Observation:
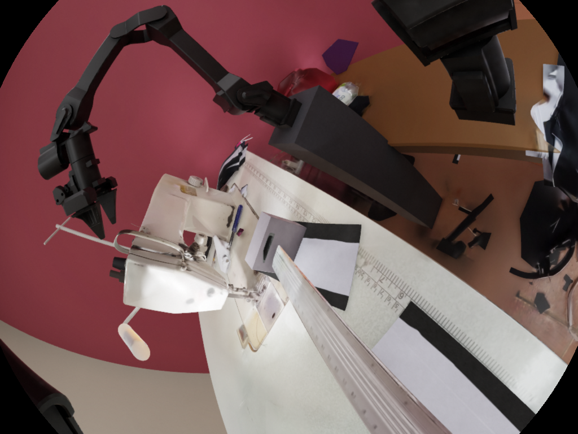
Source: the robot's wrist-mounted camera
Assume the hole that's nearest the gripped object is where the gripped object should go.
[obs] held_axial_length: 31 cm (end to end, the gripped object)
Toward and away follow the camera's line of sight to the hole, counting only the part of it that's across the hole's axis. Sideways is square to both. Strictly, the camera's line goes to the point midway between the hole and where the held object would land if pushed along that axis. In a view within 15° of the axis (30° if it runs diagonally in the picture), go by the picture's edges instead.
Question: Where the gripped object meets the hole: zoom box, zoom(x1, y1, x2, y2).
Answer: zoom(250, 210, 350, 310)
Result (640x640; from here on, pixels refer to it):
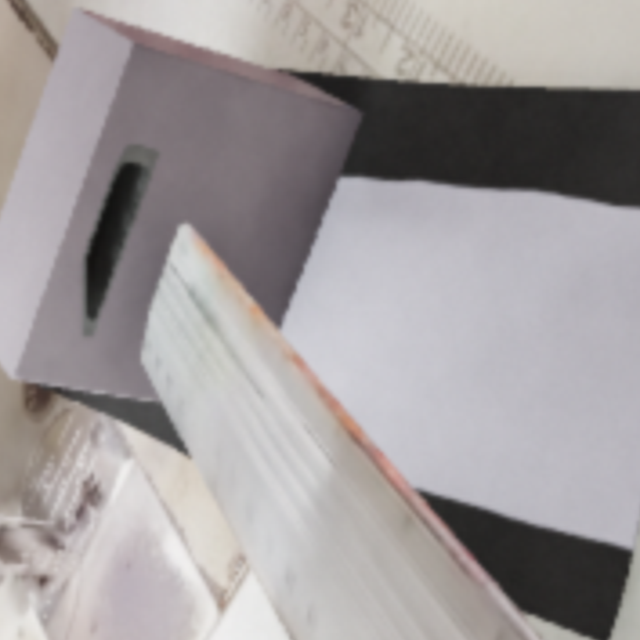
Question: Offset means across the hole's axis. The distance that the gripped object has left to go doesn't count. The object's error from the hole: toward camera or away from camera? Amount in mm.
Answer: Away from camera, 9 mm.
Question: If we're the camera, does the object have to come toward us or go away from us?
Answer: toward us
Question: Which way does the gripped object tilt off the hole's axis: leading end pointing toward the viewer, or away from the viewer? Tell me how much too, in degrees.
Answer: Away, 14°
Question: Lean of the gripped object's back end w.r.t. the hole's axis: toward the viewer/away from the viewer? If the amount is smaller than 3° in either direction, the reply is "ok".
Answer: Toward
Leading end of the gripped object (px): (161, 291)
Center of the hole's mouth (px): (107, 241)
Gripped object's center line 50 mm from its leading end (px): (221, 385)
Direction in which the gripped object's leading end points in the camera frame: [-0.25, -0.14, 0.96]
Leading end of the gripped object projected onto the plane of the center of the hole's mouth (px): (136, 268)
